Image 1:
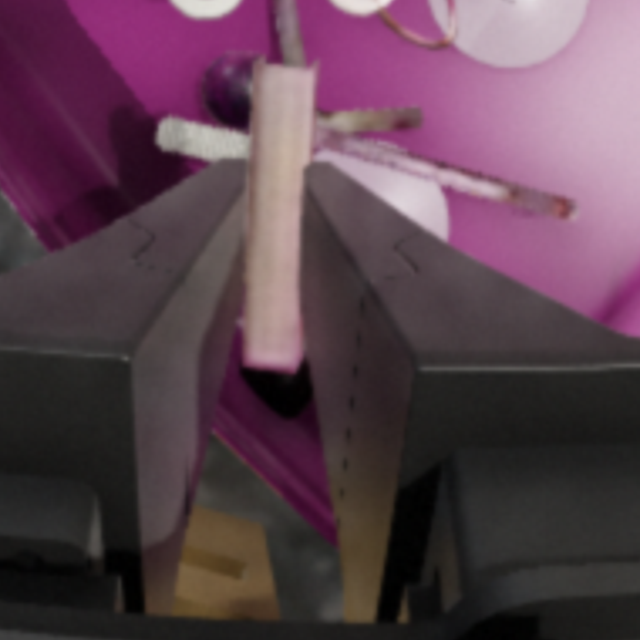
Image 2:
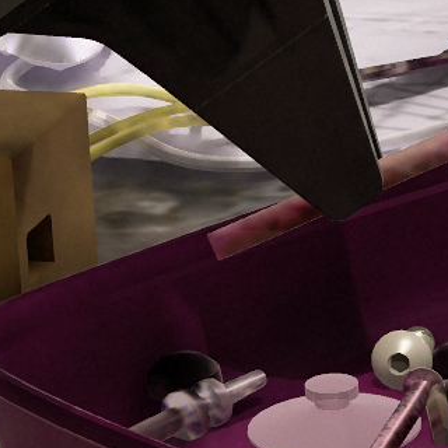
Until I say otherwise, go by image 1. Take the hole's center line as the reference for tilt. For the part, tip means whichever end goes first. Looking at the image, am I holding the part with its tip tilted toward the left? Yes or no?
No
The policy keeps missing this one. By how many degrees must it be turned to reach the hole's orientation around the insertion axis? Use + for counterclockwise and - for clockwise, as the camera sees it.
14°
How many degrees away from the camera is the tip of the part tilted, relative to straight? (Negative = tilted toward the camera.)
24°
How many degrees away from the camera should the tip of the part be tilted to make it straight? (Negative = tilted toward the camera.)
-24°
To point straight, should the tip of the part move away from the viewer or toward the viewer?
toward
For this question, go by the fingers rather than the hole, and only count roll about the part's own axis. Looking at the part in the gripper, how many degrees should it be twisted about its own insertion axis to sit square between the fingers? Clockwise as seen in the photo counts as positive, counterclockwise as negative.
-14°
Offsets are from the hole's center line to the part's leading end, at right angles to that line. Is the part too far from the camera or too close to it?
Too close to the camera, by 2.1 mm.
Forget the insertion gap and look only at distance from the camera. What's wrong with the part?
Too close to the camera.
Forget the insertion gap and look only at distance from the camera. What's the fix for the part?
Move it away from the camera.
